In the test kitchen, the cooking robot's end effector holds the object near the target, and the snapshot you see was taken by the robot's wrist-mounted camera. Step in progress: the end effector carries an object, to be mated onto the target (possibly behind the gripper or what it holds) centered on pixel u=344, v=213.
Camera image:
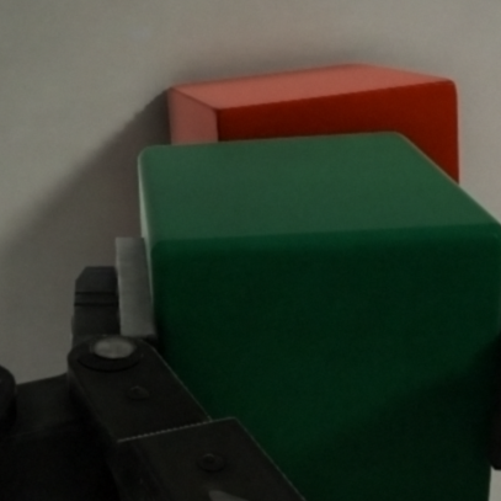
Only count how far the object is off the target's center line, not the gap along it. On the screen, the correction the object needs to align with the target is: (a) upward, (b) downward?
(a) upward

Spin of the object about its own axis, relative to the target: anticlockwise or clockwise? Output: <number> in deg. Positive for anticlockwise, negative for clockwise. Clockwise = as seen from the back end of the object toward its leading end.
-2

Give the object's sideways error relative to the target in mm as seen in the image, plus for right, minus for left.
-17 mm

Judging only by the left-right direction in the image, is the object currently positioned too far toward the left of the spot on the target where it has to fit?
Yes

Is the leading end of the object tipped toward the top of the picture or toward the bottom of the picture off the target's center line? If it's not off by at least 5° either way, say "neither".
Up

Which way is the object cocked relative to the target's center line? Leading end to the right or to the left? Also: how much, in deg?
7° right

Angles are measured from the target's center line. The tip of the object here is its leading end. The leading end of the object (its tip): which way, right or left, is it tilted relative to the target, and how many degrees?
Right, 7°
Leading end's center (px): (269, 260)
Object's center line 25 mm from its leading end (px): (293, 319)
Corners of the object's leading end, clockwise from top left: (137, 144), (402, 128), (392, 369), (149, 379)
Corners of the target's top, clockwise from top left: (215, 108), (459, 79), (464, 312), (233, 343)
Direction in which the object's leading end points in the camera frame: [0.05, -0.31, 0.95]
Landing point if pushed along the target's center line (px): (260, 252)
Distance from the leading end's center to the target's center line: 19 mm
